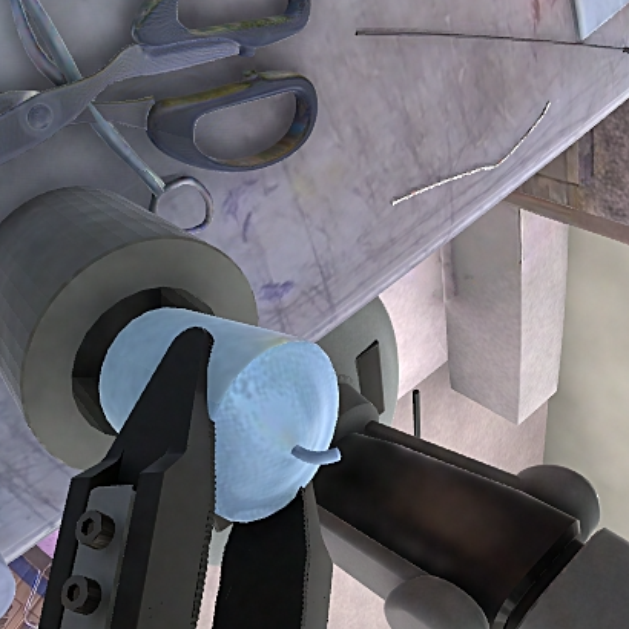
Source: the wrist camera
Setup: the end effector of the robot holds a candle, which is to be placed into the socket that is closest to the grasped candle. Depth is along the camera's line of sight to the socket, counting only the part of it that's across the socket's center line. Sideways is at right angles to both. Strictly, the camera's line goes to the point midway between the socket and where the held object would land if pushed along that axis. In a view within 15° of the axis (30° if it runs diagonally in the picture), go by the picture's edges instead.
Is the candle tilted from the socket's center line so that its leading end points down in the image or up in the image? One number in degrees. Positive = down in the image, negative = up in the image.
11
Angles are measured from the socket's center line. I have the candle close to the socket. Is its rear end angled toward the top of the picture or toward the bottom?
Top
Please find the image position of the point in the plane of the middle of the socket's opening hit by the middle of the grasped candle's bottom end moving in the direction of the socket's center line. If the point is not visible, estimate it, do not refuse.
(149, 367)
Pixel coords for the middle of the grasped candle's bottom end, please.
(156, 374)
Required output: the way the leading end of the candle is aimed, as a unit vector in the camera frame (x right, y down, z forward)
[-0.64, -0.26, 0.72]
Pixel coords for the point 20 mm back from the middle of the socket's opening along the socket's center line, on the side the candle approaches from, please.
(192, 407)
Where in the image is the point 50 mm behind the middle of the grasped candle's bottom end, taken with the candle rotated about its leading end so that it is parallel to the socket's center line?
(284, 499)
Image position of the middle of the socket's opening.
(150, 366)
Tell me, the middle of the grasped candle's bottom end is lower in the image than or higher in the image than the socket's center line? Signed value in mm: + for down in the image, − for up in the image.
0.4
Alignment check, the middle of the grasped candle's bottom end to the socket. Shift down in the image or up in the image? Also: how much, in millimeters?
Up, 0.4 mm
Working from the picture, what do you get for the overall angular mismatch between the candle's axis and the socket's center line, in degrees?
12°
